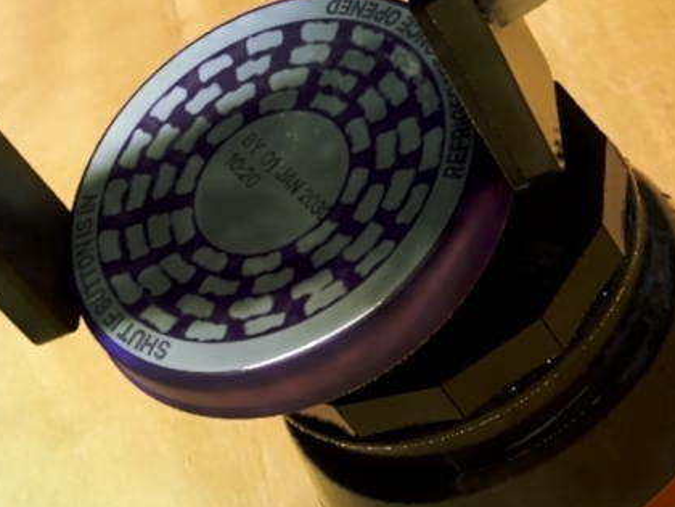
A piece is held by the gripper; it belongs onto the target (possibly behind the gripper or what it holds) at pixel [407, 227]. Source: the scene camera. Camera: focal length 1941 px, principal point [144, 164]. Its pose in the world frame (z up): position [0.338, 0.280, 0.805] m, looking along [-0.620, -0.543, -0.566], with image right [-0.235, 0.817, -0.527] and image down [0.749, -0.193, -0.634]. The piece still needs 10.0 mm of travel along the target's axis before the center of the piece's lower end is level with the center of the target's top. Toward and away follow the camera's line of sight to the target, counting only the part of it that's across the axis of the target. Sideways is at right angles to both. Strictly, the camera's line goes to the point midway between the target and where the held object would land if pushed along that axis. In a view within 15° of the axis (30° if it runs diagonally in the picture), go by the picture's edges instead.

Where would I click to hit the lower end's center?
[293, 209]

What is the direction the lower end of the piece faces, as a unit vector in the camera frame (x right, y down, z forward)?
[0.49, 0.55, 0.68]

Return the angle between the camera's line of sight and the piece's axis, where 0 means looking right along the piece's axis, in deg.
44°

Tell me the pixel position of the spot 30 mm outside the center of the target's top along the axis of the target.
[306, 88]

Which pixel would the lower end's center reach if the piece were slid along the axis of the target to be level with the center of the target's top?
[327, 253]

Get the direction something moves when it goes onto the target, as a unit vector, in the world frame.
[0.00, 0.00, -1.00]

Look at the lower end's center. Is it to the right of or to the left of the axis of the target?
left

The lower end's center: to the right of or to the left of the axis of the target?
left

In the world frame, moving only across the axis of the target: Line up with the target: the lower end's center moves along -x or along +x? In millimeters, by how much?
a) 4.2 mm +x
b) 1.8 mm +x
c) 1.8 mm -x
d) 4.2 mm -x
c

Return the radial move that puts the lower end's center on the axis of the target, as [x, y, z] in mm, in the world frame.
[-1.8, 12.8, 0.0]

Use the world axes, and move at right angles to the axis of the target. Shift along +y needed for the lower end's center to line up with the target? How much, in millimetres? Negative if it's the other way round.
+12.8

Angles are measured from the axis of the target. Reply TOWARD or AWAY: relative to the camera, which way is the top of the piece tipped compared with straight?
TOWARD

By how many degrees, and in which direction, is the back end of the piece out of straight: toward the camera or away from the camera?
8°, toward the camera

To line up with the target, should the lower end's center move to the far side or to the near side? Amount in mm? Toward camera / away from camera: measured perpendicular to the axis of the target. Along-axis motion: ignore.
near side, 6.2 mm

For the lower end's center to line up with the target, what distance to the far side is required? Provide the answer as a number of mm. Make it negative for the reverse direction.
-6.2
